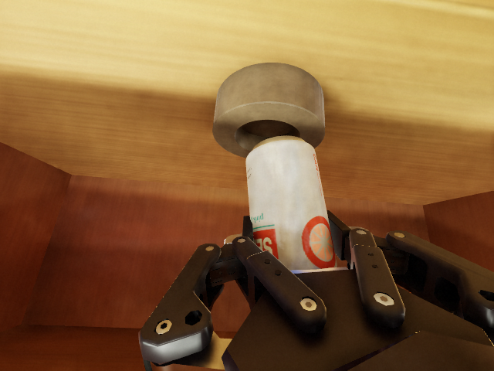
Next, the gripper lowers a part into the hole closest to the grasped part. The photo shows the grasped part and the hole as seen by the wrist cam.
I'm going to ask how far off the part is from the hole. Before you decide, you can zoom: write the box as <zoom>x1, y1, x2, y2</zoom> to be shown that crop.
<zoom>170, 90, 410, 330</zoom>
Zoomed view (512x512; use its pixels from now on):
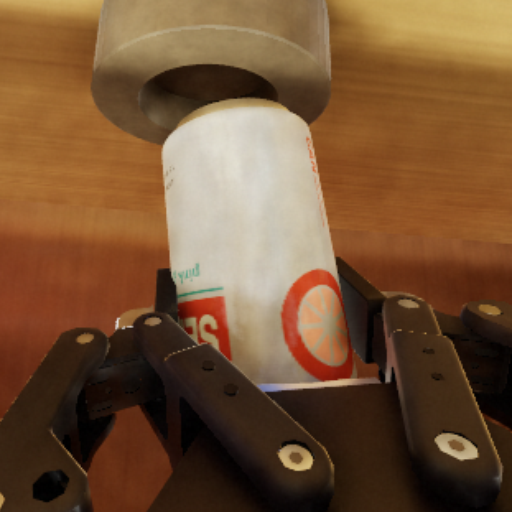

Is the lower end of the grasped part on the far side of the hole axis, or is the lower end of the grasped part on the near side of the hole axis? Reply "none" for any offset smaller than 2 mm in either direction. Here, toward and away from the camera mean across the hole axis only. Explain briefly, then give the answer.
Leading end at (231, 127), hole at (207, 105)
Gap along the axis ≈ 15.5 mm
Pushed straight in, it lands at (232, 94)
Its miss has a component of 11.7 px to the near side
Scale that way ≈ 1.22 px/mm
Offset = 11.7 / 1.22 = 9.6 mm
Answer: near side

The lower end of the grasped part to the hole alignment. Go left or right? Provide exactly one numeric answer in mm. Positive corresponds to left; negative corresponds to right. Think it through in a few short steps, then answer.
Leading end at (231, 127), hole at (207, 105)
Gap along the axis ≈ 15.5 mm
Pushed straight in, it lands at (232, 94)
Its miss has a component of 24.9 px right
Scale that way ≈ 2.37 px/mm
Offset = 24.9 / 2.37 = 10.5 mm
Answer: 10.5

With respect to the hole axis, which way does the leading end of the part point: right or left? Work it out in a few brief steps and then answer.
Leading end at (231, 127)
50 mm back along its center line: (247, 249)
If it were straight, that would be at (228, 250)
The difference has a component of 19.0 px right
At about 2.75 px/mm, that's 19.0 / 2.75 = 6.9 mm
Its tail end leans asin(6.9 / 50) = 8° that way, so its leading end points left
Answer: left

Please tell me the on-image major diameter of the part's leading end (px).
120

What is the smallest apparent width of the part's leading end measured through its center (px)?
54

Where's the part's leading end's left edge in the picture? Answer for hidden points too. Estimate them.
(173, 134)

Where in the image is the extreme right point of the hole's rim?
(278, 106)

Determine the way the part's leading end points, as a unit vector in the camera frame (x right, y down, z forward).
[-0.07, -0.95, 0.30]

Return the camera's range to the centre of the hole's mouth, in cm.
19.4 cm
